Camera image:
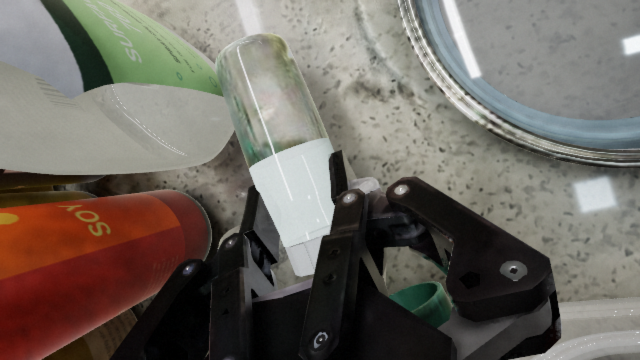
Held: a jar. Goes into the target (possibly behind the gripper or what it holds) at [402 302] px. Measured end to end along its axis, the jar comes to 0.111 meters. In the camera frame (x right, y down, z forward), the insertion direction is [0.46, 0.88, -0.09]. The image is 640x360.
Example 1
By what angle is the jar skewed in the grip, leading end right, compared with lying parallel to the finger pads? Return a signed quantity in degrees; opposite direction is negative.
0

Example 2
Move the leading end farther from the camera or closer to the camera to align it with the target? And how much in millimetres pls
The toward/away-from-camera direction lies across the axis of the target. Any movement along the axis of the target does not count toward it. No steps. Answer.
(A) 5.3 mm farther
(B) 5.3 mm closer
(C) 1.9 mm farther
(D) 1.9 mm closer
A

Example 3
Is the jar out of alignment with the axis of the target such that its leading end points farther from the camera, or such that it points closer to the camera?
farther

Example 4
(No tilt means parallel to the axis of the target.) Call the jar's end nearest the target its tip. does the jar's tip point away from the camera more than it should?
yes

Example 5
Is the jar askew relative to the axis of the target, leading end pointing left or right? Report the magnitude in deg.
left, 6°

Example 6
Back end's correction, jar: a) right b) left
b

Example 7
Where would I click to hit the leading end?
(330, 260)

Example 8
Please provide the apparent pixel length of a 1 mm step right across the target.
2.0

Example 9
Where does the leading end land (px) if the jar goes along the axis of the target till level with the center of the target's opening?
(363, 325)

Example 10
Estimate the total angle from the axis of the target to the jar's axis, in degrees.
7°
